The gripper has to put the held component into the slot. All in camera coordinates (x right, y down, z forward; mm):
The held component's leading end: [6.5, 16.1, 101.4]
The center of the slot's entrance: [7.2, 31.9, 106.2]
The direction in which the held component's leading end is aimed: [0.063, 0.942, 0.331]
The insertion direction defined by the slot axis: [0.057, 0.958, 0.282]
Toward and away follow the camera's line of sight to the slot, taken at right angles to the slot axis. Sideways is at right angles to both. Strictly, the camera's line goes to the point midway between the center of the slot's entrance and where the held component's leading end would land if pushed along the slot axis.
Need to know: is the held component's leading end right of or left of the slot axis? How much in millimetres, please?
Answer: Right, 0.2 mm
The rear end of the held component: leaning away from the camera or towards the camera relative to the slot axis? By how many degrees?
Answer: Towards, 3 degrees
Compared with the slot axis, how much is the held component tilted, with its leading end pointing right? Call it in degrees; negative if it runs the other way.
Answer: 0
